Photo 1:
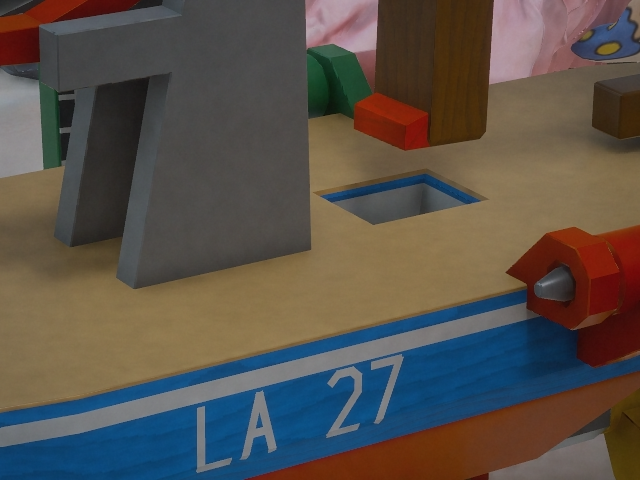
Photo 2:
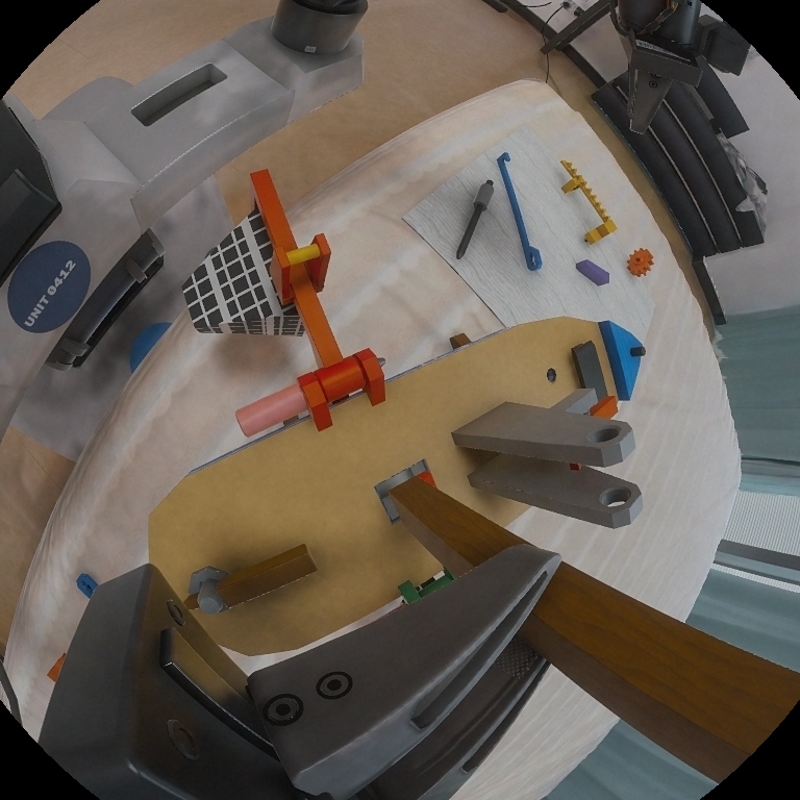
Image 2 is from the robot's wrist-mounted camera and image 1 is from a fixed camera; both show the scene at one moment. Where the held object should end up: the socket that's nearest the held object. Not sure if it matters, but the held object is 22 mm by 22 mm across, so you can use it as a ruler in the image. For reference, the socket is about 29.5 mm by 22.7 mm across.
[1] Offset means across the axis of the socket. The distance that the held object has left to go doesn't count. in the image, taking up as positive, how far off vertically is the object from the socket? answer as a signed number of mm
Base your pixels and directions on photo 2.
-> +1 mm
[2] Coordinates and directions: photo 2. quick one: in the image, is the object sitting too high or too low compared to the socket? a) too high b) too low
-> a
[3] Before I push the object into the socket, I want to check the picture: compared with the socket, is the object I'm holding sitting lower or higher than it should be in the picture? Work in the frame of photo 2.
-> higher
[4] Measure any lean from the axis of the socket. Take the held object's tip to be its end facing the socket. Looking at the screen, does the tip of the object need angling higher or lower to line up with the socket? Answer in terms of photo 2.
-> Lower
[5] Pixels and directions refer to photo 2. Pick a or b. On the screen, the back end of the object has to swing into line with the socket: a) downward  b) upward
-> b
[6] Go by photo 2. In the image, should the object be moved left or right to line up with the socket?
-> Right
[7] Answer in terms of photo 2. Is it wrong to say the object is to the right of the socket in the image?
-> Yes
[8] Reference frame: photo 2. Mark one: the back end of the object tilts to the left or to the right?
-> left
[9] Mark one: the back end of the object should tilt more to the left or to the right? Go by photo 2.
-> right
